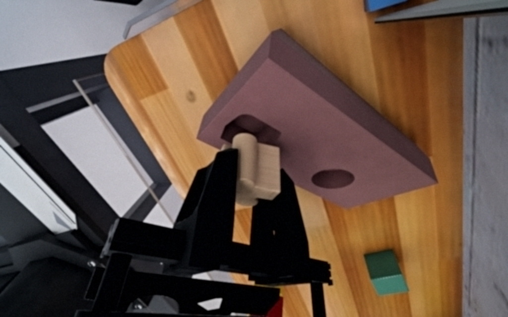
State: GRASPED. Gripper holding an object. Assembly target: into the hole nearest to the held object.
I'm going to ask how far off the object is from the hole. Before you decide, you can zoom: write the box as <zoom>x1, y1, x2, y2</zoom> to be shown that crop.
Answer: <zoom>190, 80, 320, 210</zoom>
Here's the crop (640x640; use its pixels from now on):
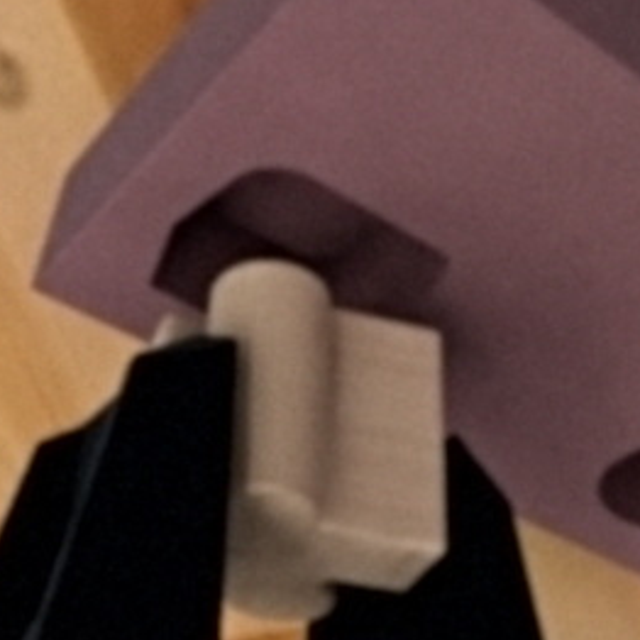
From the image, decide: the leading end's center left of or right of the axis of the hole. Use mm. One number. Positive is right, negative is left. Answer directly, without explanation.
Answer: 0.4
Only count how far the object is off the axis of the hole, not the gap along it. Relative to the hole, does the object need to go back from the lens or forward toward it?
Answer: Forward toward the lens, 1.6 mm.
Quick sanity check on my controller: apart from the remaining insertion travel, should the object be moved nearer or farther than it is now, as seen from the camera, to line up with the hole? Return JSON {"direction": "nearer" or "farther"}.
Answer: {"direction": "nearer"}
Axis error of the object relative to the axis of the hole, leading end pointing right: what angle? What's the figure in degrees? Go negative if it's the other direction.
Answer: -4
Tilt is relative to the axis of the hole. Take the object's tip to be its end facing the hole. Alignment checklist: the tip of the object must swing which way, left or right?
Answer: right
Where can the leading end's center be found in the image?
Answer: [285, 350]
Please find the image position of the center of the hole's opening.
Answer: [294, 272]
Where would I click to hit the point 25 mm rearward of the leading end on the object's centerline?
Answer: [272, 556]
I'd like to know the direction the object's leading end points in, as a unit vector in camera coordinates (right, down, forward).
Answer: [0.04, -0.84, 0.54]
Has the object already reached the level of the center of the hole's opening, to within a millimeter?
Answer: no
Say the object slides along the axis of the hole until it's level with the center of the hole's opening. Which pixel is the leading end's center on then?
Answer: [295, 281]
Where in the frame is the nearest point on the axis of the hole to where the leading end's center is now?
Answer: [283, 341]
